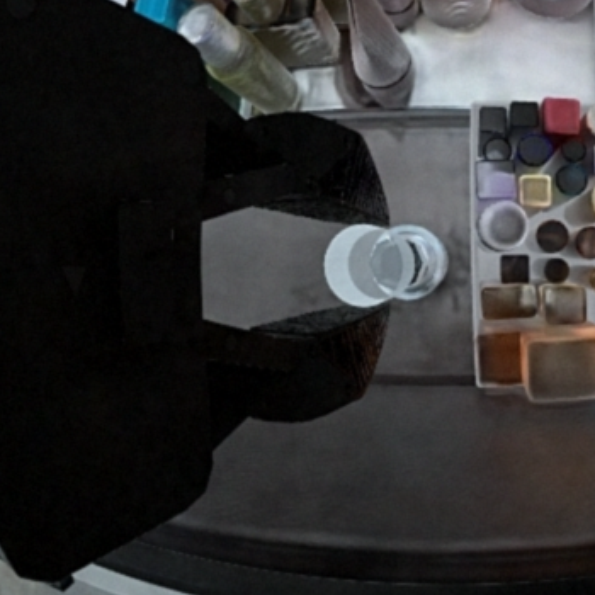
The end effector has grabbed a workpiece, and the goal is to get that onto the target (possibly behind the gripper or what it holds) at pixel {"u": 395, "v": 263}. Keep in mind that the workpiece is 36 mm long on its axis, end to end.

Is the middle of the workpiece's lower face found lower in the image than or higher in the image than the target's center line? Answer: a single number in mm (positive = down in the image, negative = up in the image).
0
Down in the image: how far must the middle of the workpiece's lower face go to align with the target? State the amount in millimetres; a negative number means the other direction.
0
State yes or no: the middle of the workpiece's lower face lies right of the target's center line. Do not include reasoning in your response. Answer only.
no
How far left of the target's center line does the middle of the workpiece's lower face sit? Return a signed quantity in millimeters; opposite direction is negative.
5
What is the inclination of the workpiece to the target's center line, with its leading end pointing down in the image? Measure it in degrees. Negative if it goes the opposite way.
0
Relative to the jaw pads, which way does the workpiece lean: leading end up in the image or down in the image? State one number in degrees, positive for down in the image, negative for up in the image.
0
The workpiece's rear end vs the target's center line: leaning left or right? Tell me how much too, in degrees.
left, 1 deg
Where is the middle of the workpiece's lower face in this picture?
[381, 264]
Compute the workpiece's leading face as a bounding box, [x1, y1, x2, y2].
[348, 229, 414, 298]
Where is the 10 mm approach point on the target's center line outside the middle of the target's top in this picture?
[391, 263]
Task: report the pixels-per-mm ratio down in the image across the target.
2.1
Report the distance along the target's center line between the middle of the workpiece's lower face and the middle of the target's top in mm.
Hard to tell when looking along the axis: roughly 1 to 25 mm. A look from the side would help.
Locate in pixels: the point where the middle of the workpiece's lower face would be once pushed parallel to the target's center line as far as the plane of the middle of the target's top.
[385, 263]
